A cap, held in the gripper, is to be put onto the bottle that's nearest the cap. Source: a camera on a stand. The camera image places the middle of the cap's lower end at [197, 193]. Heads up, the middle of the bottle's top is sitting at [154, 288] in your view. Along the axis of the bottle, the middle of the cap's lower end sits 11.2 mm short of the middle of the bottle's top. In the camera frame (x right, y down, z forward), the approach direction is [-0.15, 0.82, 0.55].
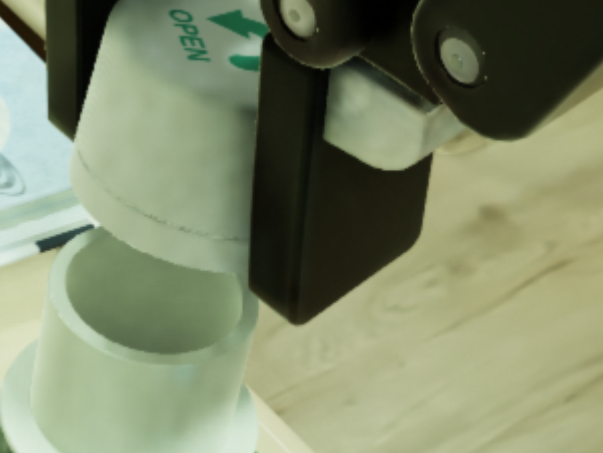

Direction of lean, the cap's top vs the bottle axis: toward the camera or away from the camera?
Away
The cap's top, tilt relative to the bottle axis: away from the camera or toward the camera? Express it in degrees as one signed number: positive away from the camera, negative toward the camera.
6
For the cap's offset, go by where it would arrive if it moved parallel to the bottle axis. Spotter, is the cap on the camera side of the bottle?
No
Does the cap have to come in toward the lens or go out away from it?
in
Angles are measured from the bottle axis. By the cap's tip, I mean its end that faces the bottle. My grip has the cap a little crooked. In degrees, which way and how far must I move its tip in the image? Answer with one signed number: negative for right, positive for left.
-3°
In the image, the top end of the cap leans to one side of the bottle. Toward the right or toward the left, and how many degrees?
Toward the right, 3°
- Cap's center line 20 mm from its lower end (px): [238, 45]
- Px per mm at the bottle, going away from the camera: 5.6
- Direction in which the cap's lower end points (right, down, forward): [-0.22, 0.86, 0.47]
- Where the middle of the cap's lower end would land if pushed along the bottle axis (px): [182, 265]
